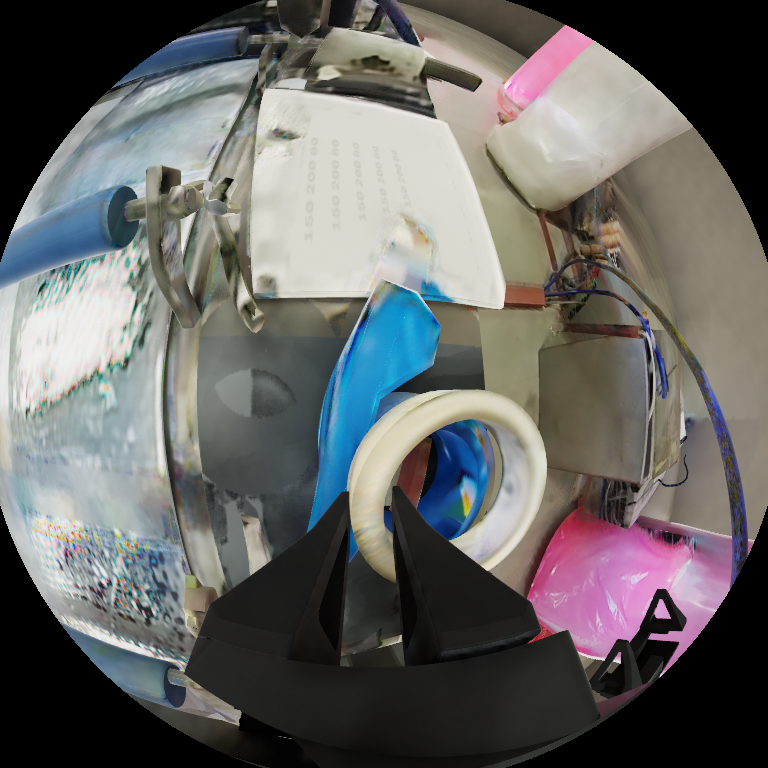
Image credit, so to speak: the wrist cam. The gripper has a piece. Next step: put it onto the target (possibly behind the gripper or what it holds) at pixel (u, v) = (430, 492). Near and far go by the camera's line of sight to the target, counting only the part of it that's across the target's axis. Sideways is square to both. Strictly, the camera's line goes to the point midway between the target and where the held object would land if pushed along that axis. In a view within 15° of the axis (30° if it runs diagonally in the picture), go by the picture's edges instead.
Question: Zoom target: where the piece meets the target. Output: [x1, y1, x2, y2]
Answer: [240, 310, 540, 610]
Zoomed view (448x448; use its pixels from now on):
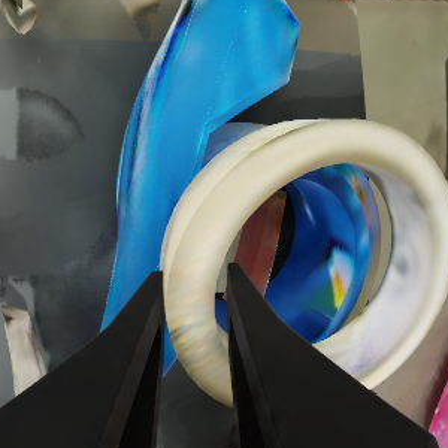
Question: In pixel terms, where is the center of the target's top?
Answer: (284, 271)
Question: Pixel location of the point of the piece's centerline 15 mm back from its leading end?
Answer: (328, 275)
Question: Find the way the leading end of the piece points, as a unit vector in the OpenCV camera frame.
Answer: [-0.26, 0.01, 0.96]
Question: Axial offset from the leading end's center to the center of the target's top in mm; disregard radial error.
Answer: 16 mm
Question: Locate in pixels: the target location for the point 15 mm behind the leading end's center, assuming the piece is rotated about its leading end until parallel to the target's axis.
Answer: (330, 272)
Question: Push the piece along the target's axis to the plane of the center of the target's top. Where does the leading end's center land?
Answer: (284, 248)
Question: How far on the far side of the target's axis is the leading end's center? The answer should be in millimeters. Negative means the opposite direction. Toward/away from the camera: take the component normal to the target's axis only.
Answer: -6
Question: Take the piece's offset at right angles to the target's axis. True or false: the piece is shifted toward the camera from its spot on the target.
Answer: True
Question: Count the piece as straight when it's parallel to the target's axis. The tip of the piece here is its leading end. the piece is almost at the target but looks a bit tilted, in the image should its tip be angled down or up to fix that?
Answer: its tip should be angled down.
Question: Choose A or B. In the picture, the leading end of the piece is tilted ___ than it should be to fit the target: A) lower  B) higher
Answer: B
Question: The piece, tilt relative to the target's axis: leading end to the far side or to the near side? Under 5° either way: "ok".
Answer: ok
